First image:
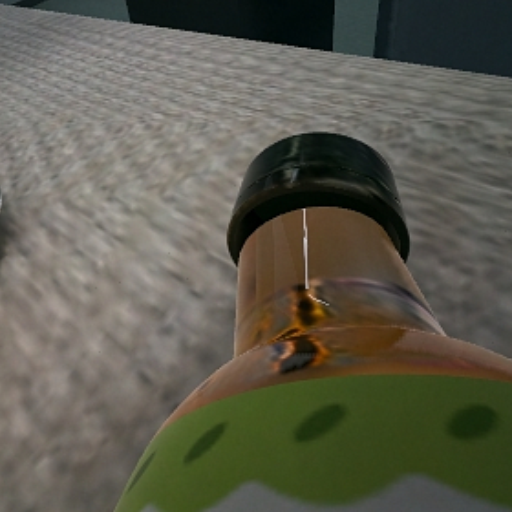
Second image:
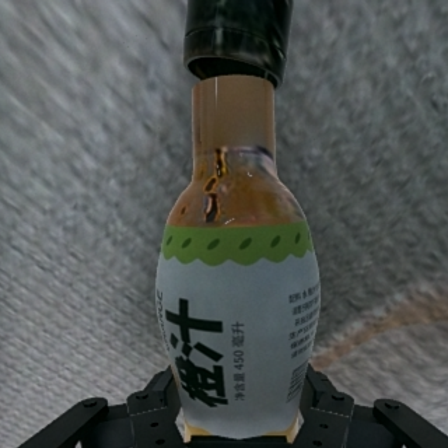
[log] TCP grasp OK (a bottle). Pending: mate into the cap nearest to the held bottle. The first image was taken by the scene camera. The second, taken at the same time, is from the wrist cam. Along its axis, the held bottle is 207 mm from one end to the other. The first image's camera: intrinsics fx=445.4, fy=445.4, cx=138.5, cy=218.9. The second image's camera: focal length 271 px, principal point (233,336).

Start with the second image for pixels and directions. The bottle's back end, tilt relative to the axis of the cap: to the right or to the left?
Right

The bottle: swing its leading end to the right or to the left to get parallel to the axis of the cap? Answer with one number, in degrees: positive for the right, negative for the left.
+10

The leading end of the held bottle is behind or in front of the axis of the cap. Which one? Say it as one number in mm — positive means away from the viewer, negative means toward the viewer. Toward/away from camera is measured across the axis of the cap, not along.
-0.3

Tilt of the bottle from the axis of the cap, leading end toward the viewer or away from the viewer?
Away

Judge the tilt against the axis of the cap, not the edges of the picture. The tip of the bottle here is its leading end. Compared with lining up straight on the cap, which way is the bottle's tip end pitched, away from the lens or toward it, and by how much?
Away from the lens, 2°
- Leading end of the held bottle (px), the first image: (312,263)
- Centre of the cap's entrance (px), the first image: (311,250)
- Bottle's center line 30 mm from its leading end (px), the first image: (350,429)
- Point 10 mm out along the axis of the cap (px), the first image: (310,292)
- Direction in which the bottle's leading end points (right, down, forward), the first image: [0.13, -0.64, 0.75]
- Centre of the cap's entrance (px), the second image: (233,77)
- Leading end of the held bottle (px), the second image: (232,90)
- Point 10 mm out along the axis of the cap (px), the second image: (229,116)
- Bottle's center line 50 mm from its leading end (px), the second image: (236,251)
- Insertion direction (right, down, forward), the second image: [0.14, -0.86, -0.49]
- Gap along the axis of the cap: 3.3 mm
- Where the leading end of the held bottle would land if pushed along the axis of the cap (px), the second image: (234,76)
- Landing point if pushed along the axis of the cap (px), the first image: (312,249)
